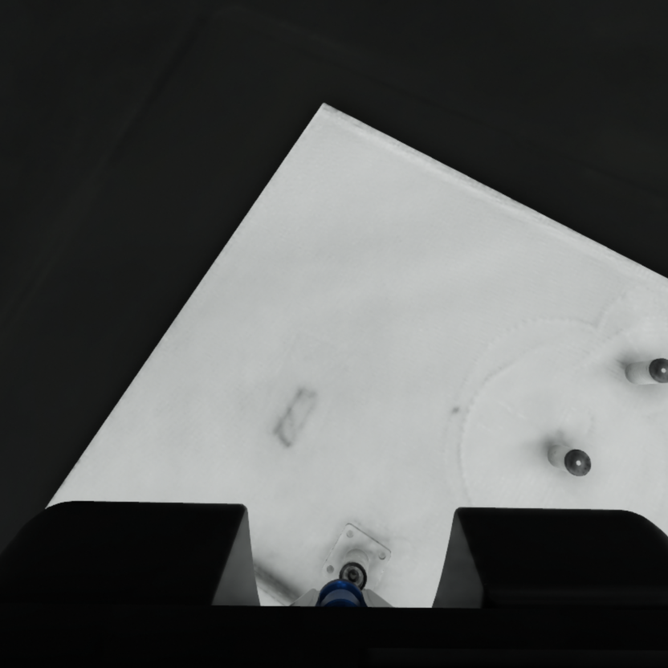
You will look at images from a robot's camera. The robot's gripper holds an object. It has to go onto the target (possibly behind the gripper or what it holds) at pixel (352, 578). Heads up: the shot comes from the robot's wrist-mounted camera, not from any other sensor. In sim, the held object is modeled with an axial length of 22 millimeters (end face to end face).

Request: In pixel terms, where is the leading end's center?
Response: (340, 606)

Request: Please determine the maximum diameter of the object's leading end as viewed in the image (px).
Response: 57 px

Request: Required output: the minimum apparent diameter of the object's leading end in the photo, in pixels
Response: 50 px

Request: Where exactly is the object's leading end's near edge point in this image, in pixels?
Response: (346, 578)

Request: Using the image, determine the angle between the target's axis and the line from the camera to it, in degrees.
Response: 17°

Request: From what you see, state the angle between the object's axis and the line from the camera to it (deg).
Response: 19°

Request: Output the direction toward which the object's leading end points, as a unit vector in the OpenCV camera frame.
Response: [-0.04, 0.26, 0.97]

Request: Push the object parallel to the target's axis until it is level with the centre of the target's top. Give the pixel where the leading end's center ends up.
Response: (341, 601)

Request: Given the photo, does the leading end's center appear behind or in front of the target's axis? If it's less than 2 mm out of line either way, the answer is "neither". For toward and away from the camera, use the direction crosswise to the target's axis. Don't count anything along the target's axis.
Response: Behind

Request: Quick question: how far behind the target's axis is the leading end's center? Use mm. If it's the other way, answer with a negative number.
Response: 7

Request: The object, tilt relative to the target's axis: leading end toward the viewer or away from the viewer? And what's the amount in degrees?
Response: Away, 2°

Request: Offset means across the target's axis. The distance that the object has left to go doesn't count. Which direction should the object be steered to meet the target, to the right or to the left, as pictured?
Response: It should be steered to the right.

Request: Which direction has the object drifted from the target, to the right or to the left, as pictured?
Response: It has drifted to the left.

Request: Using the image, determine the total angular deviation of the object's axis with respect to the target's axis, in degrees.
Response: 5°
